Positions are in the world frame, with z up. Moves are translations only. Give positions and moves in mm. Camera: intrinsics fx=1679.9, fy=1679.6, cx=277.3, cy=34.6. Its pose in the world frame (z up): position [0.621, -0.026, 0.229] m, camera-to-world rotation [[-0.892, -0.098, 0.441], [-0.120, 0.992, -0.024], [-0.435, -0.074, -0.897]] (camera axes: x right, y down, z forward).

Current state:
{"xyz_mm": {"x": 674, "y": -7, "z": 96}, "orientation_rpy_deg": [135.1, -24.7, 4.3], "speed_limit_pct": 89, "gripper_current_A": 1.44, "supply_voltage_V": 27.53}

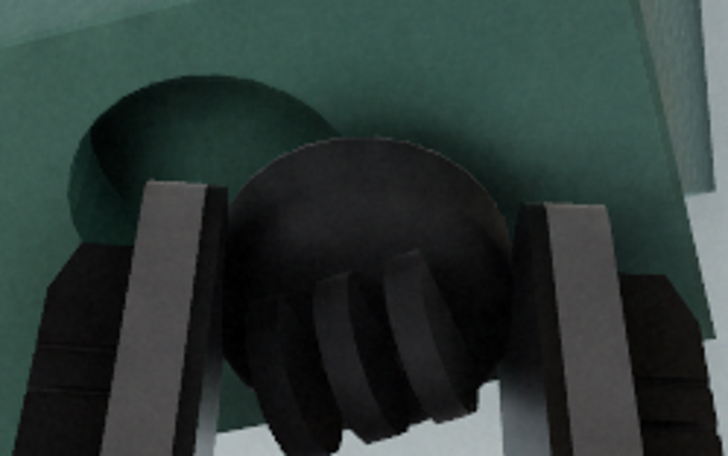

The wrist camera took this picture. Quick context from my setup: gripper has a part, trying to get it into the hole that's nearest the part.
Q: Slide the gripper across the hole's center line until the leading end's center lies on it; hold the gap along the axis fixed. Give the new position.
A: {"x": 686, "y": -8, "z": 103}
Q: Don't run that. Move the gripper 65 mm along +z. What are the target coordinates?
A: {"x": 674, "y": -7, "z": 161}
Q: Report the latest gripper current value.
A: 1.44 A
